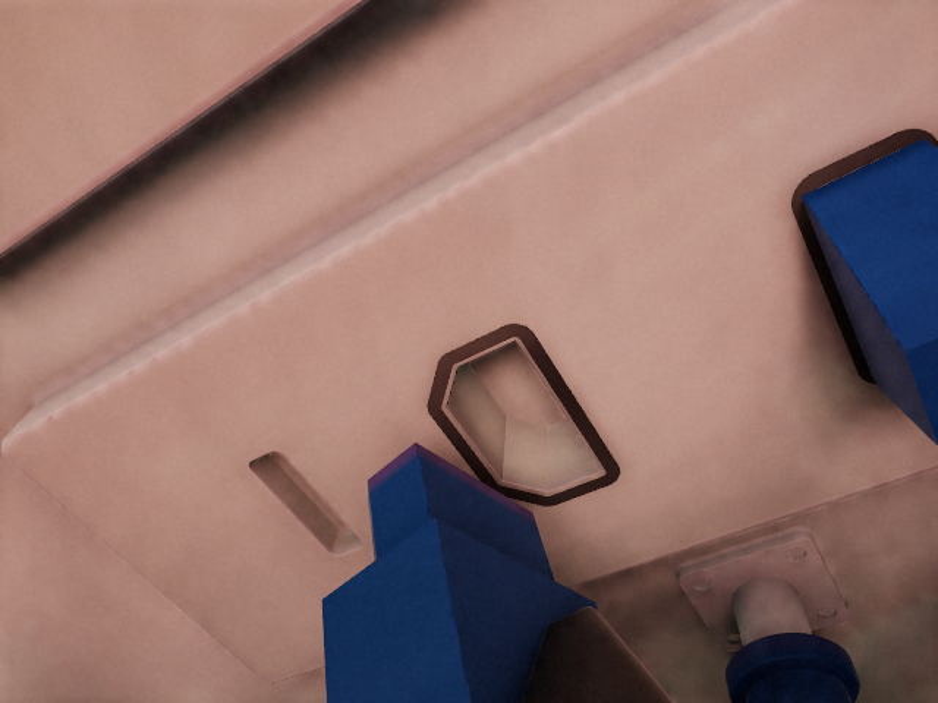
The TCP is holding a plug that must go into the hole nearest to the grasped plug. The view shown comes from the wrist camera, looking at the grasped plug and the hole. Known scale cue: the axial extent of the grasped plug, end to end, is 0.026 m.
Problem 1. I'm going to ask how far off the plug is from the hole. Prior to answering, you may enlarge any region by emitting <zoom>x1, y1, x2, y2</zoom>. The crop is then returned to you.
<zoom>160, 173, 690, 703</zoom>
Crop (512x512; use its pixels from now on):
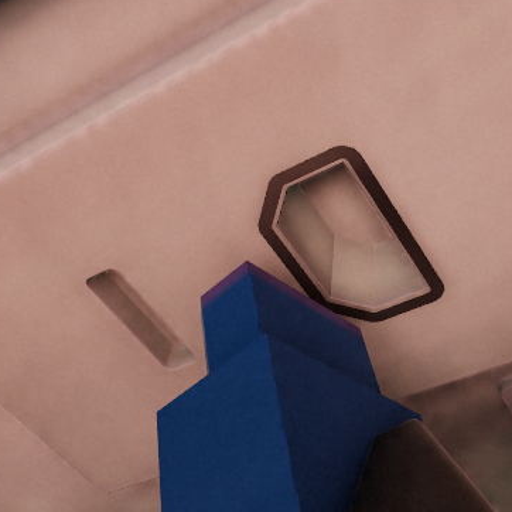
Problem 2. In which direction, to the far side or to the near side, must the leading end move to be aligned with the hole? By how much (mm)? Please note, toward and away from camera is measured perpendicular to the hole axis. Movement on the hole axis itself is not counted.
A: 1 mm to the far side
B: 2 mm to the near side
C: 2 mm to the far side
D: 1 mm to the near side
B
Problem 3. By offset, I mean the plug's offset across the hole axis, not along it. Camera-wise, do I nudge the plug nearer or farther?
nearer
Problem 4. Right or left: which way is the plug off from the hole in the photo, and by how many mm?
Left, 6 mm
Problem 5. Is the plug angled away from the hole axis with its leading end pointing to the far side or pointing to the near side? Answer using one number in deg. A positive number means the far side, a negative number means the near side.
-7
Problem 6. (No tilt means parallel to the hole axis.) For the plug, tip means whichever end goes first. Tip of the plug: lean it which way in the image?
Right
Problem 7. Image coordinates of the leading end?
x=277, y=319
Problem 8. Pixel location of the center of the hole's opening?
x=344, y=247
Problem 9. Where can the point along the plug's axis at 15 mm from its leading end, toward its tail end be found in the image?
x=308, y=466
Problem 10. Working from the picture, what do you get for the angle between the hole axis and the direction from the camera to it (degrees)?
38 degrees
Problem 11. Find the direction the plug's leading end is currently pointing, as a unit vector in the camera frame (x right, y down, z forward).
[-0.19, -0.63, 0.75]
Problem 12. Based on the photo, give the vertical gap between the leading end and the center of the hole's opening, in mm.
10 mm
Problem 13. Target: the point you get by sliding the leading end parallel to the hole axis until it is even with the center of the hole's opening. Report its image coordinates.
x=287, y=252
